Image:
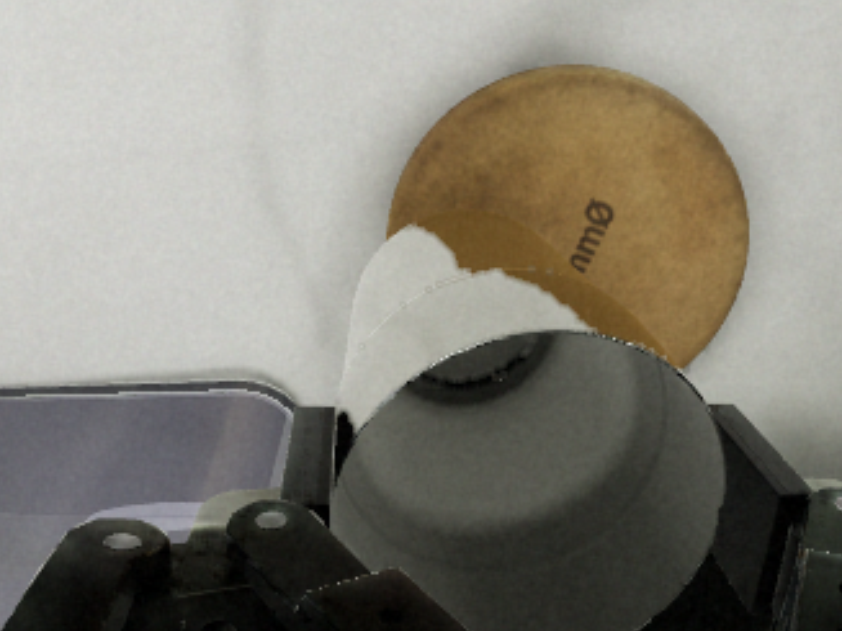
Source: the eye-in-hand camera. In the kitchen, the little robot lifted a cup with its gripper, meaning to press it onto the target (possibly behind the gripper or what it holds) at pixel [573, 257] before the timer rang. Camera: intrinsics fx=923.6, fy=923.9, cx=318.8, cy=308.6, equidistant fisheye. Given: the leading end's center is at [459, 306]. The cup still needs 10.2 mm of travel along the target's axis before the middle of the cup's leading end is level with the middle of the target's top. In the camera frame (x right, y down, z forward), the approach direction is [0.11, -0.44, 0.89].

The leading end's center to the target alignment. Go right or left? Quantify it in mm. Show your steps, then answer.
Leading end at [459, 306], target at [573, 257]
Gap along the axis ≈ 10.2 mm
Pushed straight on, it lands at [458, 289]
Its miss has a component of 118.8 px left
Scale that way ≈ 3.74 px/mm
Offset = 118.8 / 3.74 = 31.8 mm
Answer: right, 31.8 mm

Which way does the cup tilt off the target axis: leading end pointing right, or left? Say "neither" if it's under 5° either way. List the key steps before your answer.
Leading end at [459, 306]
50 mm back along its center line: [490, 392]
If it were straight, that would be at [465, 411]
The difference has a component of 28.2 px right
At about 4.75 px/mm, that's 28.2 / 4.75 = 5.9 mm
Its rear end leans asin(5.9 / 50) = 7° that way, so its leading end points left
Answer: left

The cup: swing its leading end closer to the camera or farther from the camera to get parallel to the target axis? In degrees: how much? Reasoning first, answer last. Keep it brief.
Leading end at [459, 306]
50 mm back along its center line: [490, 392]
If it were straight, that would be at [465, 411]
The difference has a component of 13.5 px closer to the camera
At about 4.04 px/mm, that's 13.5 / 4.04 = 3.3 mm
Its rear end leans asin(3.3 / 50) = 4° that way, so its leading end points farther from the camera
Answer: closer, 4°

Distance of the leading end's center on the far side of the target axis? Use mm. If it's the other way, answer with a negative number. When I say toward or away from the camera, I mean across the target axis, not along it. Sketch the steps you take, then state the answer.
Leading end at [459, 306], target at [573, 257]
Gap along the axis ≈ 10.2 mm
Pushed straight on, it lands at [458, 289]
Its miss has a component of 9.3 px farther from the camera
Scale that way ≈ 3.42 px/mm
Offset = 9.3 / 3.42 = 2.7 mm
Answer: 2.7

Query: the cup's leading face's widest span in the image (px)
183 px

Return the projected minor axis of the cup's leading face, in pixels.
169 px

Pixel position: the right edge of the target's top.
[750, 221]

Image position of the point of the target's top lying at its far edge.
[597, 412]

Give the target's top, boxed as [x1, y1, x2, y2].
[387, 72, 749, 415]

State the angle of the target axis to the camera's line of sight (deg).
25°

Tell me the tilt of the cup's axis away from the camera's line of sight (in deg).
22°

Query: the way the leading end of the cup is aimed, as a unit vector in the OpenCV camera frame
[0.01, -0.36, 0.93]
